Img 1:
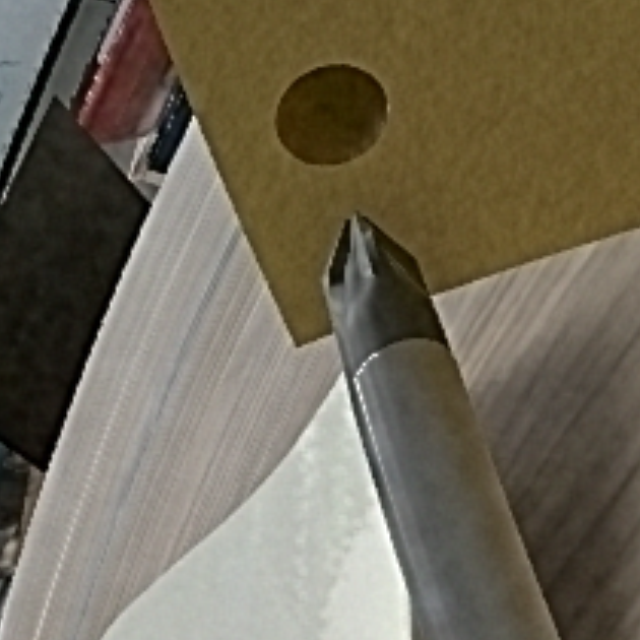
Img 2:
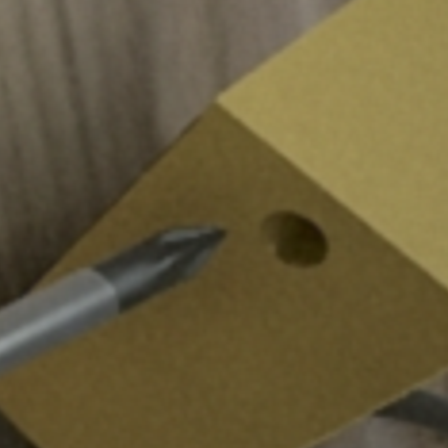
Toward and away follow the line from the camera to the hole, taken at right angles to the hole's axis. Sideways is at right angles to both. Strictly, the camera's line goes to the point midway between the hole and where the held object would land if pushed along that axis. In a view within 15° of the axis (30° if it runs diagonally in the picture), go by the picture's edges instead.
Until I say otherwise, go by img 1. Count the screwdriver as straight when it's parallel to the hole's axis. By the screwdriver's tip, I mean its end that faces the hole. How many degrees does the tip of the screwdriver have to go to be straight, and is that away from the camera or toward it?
6°, away from the camera
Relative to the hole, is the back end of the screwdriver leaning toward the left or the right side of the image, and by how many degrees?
Toward the right side, 12 degrees
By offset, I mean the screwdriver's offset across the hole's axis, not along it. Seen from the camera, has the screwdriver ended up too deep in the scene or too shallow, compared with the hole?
Too deep
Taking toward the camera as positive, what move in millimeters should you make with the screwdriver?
4.5 mm
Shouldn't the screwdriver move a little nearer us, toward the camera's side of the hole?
Yes
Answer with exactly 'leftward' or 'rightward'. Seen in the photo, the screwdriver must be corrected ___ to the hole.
leftward
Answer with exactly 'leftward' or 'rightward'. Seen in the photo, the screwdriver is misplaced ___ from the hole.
rightward
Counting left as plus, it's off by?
-2.0 mm
